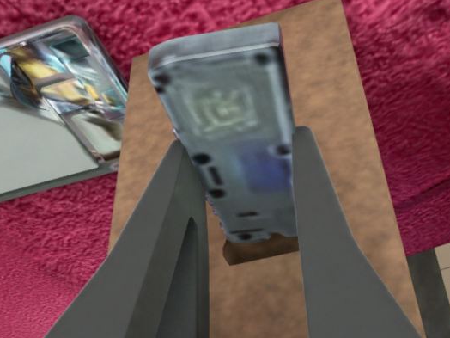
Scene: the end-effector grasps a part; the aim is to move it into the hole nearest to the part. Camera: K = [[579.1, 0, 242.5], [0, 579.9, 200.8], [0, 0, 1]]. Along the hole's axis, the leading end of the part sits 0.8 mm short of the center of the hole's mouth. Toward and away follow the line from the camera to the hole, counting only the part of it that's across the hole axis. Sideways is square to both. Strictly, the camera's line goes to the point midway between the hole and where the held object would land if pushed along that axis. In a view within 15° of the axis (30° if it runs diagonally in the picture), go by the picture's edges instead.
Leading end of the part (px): [269, 233]
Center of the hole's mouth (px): [273, 241]
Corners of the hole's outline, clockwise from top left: [222, 238], [323, 214], [328, 244], [223, 267]
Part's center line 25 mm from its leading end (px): [252, 181]
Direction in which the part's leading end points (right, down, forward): [0.19, 0.49, 0.85]
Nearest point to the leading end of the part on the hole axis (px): [272, 239]
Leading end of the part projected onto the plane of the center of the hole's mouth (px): [270, 235]
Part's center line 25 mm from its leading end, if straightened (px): [236, 172]

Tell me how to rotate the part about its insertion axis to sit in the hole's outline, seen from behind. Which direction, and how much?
Counterclockwise, 3 degrees

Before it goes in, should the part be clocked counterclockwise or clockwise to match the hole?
counterclockwise

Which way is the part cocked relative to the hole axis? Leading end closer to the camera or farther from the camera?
Farther

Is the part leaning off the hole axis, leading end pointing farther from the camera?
Yes

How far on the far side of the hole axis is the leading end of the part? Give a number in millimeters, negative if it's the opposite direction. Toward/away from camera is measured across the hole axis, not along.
2.0

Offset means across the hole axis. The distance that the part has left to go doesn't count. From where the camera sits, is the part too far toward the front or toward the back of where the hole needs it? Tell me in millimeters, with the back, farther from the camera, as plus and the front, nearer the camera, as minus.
+2.0 mm

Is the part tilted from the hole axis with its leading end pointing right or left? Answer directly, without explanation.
Left

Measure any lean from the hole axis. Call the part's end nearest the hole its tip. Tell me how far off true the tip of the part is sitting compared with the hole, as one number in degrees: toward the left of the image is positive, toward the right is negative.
5°
